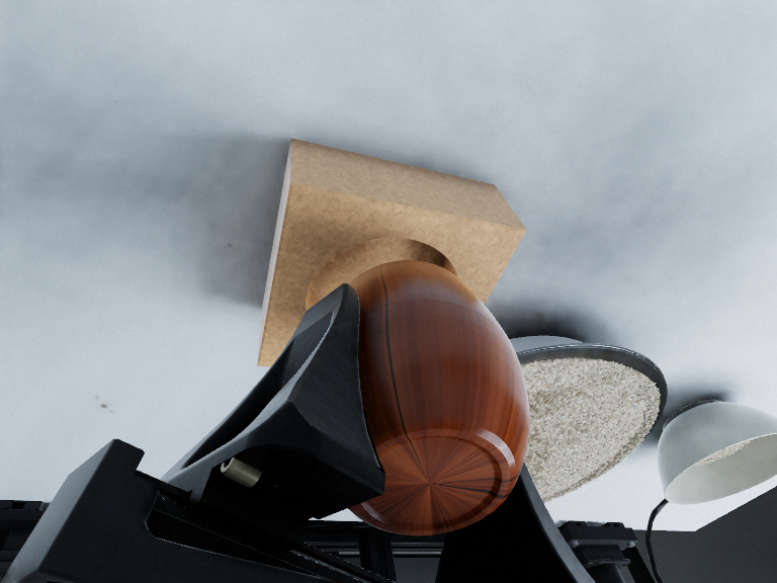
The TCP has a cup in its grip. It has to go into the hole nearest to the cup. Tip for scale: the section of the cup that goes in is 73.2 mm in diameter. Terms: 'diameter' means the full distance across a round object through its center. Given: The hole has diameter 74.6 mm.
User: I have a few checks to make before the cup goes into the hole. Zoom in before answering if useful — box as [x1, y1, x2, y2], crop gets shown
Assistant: [190, 103, 670, 583]
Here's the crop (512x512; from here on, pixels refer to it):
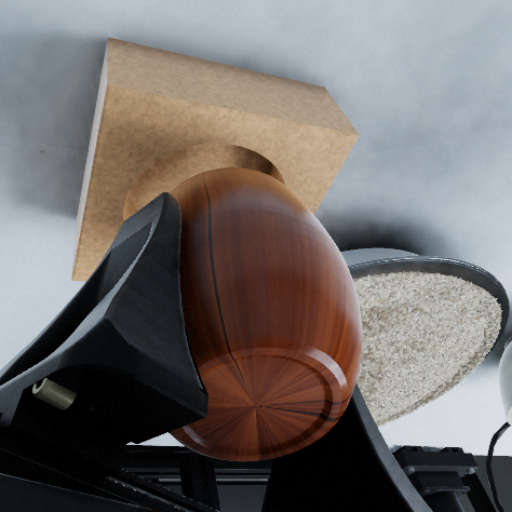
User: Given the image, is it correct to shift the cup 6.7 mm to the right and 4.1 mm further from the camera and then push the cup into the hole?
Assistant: No. That move goes the wrong way. Swing the cup's rear end 4 deg to the right and 12 deg further from the camera, pivoting on its leading end. Shift the cup 6.7 mm to the left and 4.1 mm further from the camera. Then push it straight in.
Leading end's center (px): (228, 235)
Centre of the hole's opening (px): (207, 212)
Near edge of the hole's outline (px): (189, 146)
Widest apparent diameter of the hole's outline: 166 px
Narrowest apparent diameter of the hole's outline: 122 px
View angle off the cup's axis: 34 deg
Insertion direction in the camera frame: [-0.16, -0.65, 0.75]
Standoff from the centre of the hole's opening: 20.9 mm
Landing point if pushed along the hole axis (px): (220, 202)
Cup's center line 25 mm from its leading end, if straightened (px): (240, 282)
